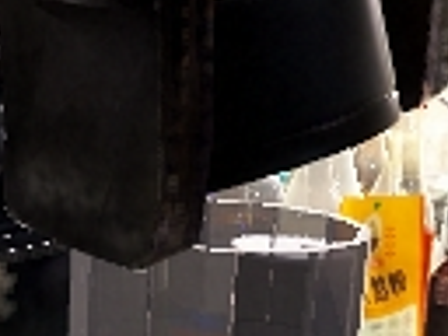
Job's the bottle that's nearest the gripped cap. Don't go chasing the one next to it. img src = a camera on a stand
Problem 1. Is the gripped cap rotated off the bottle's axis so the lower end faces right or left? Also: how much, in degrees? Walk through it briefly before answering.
Lower end at x=226, y=169
10 mm back along its center line: x=206, y=84
If it were straight, that would be at x=232, y=81
The difference has a component of 25.4 px left
At about 8.9 px/mm, that's 25.4 / 8.9 = 2.9 mm
Its rear end leans asin(2.9 / 10) = 17° that way, so its lower end points right
=> right, 17 degrees

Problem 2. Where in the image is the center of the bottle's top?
x=221, y=222

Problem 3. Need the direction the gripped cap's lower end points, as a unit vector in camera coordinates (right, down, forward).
[0.26, 0.94, 0.24]

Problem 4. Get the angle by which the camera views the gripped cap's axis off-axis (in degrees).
81 degrees

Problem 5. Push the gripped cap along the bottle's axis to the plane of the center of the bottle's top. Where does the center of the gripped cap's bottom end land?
x=223, y=222
